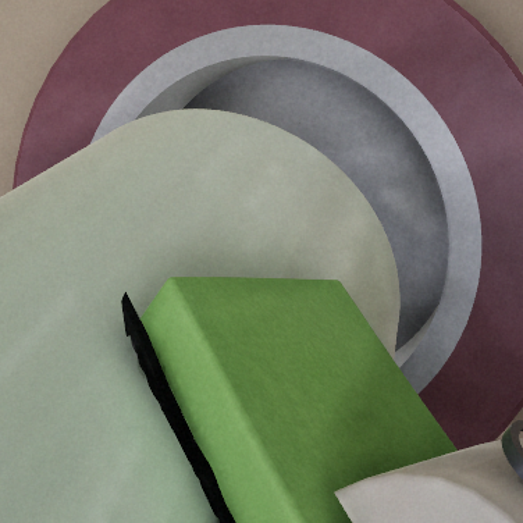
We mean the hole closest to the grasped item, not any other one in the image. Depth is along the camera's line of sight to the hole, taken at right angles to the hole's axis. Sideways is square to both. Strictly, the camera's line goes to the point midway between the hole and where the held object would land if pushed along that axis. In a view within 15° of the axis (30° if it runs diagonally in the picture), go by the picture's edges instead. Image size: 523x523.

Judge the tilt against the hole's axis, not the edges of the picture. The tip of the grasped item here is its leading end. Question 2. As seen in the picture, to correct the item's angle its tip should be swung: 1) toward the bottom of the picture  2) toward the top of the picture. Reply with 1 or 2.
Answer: 1
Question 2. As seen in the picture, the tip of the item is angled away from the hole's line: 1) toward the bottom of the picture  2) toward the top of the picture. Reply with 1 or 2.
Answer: 2
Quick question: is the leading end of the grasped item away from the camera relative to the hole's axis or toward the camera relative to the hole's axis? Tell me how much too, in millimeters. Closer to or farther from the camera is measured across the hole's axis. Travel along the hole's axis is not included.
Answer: Away, 4.2 mm
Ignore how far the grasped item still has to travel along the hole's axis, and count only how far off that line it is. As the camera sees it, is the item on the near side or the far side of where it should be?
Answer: the far side
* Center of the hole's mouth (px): [262, 239]
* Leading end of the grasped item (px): [219, 277]
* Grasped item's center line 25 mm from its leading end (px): [170, 353]
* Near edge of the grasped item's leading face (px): [367, 196]
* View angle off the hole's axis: 20°
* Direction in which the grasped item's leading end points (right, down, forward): [0.28, -0.39, 0.88]
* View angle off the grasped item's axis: 35°
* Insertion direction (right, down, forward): [0.31, -0.12, 0.94]
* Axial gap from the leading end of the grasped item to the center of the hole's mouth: 18.6 mm
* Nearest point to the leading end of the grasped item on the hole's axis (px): [232, 257]
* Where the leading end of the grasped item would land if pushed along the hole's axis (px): [251, 258]
